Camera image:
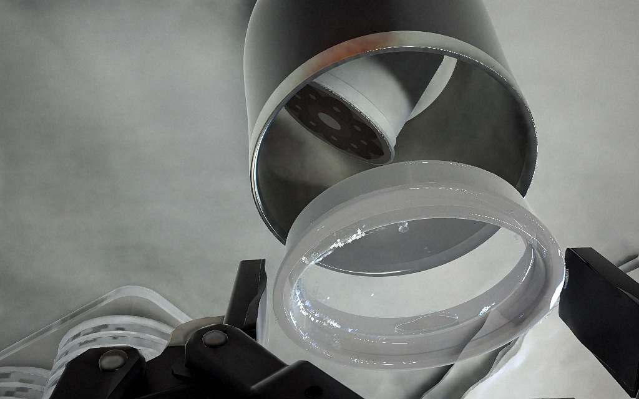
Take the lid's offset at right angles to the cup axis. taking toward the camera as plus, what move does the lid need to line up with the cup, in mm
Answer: +22.9 mm
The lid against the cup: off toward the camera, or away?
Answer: away
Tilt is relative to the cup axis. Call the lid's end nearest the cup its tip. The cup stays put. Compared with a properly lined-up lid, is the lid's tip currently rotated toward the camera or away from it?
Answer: The tip is rotated 6° toward the camera.
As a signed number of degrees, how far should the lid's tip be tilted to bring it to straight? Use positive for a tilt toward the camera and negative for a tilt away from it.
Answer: -6°
